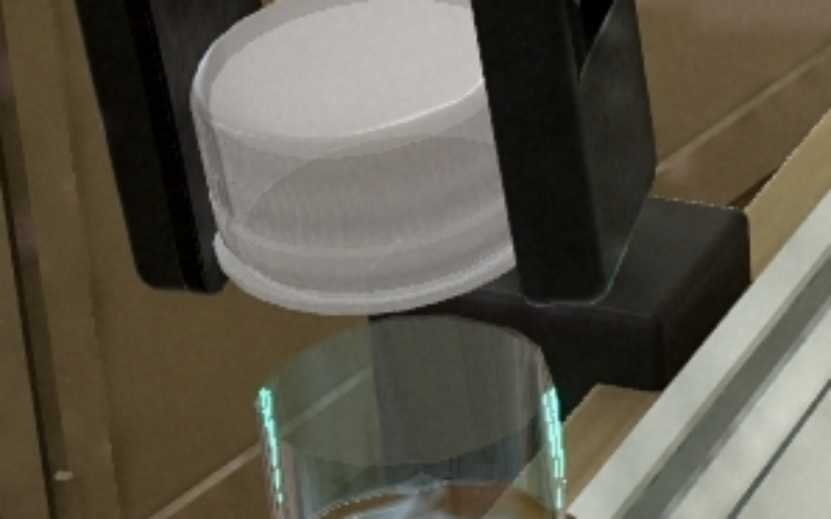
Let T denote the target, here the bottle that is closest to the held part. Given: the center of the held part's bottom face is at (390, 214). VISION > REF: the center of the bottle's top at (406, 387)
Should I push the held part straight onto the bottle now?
No. Swing the held part's top 5° right and 5° away from the camera, pivoting on its bottom. Then slide it straight on.
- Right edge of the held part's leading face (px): (564, 184)
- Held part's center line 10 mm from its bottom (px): (368, 108)
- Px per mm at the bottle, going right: 12.1
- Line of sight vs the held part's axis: 58°
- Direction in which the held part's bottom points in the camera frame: [0.10, 0.81, 0.58]
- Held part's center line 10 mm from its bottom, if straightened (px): (378, 102)
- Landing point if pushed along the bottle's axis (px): (408, 388)
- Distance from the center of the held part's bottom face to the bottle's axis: 0.2 mm
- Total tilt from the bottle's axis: 7°
